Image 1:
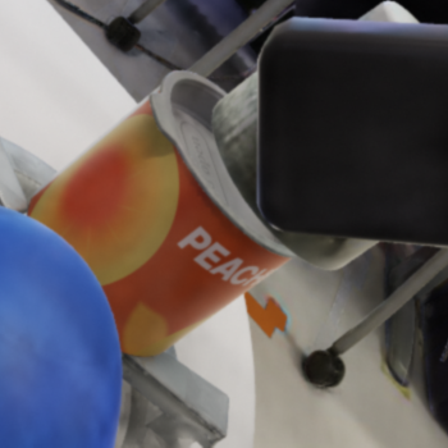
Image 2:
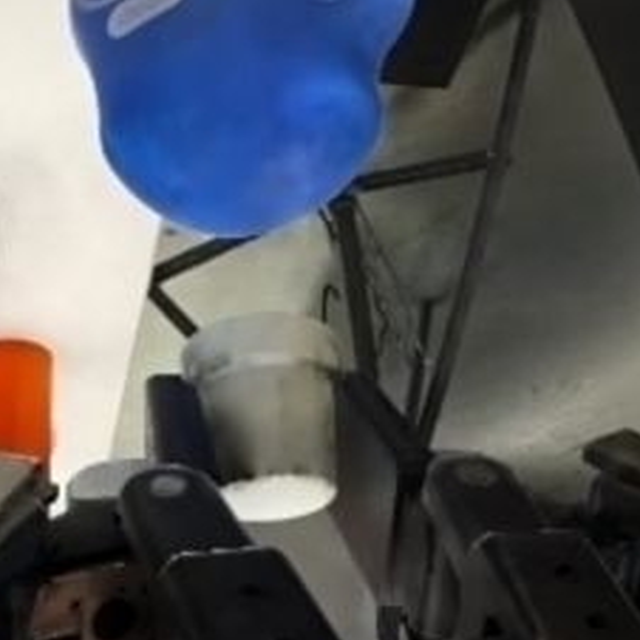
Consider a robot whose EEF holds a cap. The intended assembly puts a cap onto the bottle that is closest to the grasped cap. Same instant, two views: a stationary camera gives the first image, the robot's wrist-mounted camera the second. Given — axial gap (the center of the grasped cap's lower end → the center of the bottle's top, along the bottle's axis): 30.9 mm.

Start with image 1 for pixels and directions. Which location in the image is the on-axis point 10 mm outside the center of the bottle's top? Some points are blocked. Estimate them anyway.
(128, 262)
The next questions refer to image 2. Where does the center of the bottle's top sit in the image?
(262, 210)
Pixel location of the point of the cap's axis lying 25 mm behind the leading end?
(272, 501)
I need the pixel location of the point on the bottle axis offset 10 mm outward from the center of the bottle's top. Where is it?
(267, 257)
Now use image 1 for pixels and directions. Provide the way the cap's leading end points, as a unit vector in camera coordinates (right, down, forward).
[-0.75, 0.59, 0.30]
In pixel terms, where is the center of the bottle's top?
(73, 304)
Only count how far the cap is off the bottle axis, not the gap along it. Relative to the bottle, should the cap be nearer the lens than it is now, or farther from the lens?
Nearer
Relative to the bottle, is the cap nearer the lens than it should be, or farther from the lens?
Farther
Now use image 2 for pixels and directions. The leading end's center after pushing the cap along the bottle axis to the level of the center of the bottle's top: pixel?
(243, 194)
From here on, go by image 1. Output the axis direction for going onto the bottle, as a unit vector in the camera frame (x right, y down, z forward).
[-0.75, 0.59, 0.28]
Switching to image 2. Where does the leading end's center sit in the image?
(259, 351)
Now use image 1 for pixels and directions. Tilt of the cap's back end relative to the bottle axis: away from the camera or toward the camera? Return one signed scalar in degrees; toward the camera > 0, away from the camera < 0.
0.9
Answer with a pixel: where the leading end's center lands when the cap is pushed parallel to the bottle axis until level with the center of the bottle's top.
(106, 311)
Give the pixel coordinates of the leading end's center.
(280, 182)
